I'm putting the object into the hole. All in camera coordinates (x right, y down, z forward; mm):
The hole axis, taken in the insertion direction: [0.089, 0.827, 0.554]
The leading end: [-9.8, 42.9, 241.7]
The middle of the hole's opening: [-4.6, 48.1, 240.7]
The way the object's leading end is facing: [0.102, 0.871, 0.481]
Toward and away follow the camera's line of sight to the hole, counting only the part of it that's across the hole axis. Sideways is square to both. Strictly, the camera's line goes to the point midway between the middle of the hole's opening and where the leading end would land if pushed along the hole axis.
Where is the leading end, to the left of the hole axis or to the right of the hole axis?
Left
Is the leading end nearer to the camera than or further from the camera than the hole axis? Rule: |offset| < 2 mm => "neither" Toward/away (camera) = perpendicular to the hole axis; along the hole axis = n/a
Further
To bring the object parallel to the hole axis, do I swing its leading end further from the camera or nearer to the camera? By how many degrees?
Further, 5 degrees
